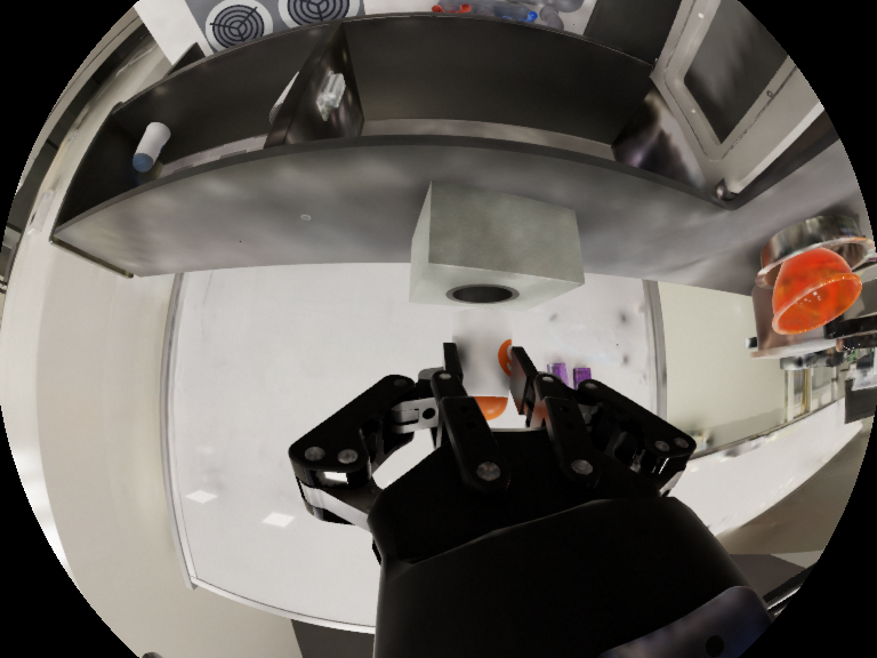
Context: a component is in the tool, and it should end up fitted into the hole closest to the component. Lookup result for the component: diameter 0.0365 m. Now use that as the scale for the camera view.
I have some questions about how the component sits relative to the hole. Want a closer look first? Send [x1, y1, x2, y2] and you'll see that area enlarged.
[360, 200, 580, 420]
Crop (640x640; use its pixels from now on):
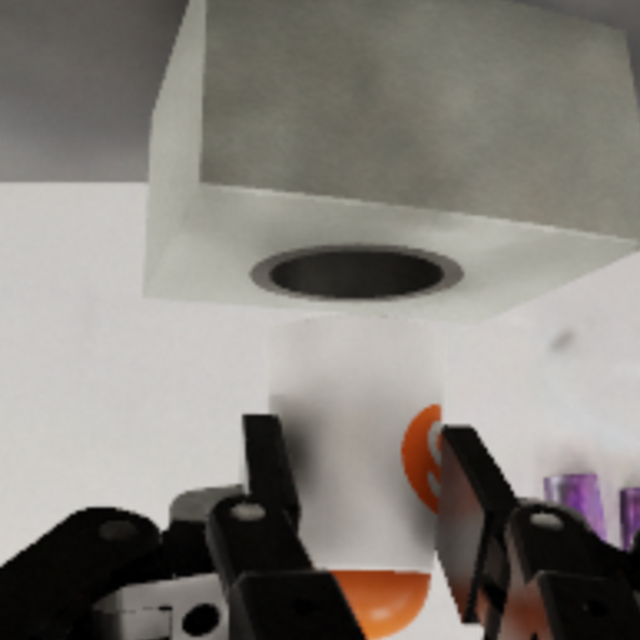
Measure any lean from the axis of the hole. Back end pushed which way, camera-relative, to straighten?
Away from the camera.
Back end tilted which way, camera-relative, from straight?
Toward the camera.
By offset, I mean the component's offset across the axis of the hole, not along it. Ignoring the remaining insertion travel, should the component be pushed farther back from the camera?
Yes.
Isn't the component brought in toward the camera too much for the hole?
Yes
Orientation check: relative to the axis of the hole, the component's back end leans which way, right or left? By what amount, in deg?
0 degrees
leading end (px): (355, 344)
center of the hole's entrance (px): (356, 276)
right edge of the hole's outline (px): (444, 276)
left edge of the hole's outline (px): (269, 277)
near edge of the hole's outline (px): (356, 250)
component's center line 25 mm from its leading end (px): (354, 470)
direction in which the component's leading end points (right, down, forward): [0.04, -0.97, 0.25]
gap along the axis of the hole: 17 mm
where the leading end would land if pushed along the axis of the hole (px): (354, 259)
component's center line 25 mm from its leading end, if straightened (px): (355, 472)
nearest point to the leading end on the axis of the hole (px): (357, 356)
